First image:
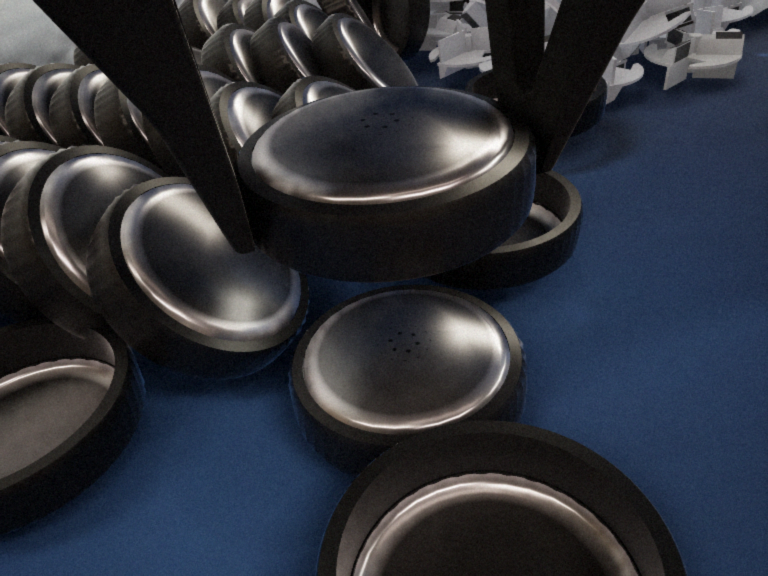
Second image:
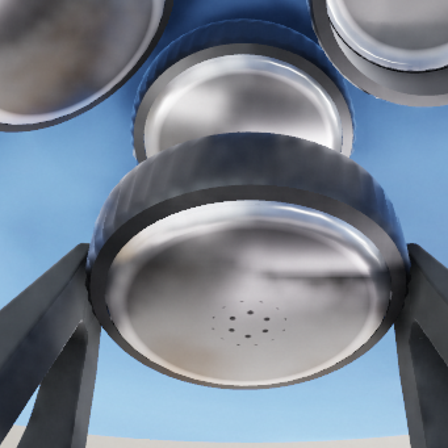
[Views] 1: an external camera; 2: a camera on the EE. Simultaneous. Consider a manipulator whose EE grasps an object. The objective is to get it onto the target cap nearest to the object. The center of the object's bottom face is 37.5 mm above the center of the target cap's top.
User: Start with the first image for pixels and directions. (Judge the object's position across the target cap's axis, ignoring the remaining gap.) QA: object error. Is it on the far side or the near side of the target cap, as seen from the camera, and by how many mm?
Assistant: Far side, 1.9 mm

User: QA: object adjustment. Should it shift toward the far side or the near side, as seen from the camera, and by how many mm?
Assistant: Near side, 1.9 mm
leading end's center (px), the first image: (387, 197)
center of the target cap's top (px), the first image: (403, 341)
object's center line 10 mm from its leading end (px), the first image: (382, 151)
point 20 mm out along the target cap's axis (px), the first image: (396, 273)
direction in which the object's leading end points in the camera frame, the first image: [0.09, 0.78, 0.61]
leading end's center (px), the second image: (247, 256)
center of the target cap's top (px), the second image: (243, 153)
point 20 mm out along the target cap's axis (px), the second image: (244, 205)
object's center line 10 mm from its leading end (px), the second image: (248, 296)
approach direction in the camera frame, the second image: [-0.01, -0.45, 0.89]
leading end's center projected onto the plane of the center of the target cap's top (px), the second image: (244, 146)
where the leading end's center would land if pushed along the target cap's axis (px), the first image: (402, 336)

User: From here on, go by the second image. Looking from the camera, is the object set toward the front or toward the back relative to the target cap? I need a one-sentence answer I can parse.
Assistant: It is set toward the front.

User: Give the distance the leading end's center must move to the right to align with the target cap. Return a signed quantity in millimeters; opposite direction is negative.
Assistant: -0.3
